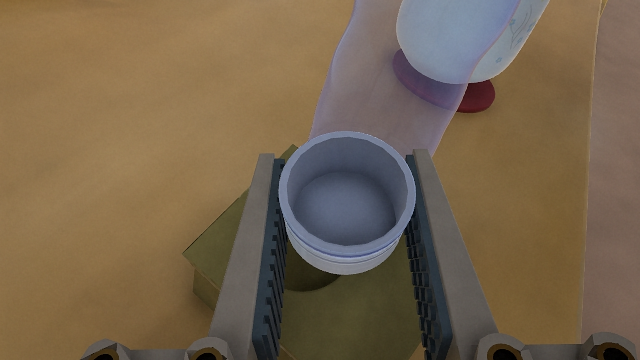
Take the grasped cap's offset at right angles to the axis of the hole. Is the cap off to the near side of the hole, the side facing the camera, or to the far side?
near

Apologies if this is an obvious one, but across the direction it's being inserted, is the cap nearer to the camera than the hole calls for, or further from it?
nearer

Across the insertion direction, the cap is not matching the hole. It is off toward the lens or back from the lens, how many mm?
Toward the lens, 4 mm.

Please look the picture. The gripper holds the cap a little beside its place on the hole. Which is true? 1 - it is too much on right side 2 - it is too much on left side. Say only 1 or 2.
1

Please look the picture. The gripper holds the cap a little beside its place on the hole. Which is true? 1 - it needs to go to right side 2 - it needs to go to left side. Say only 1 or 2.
2

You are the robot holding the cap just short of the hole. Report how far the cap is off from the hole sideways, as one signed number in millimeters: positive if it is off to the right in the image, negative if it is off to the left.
+13 mm
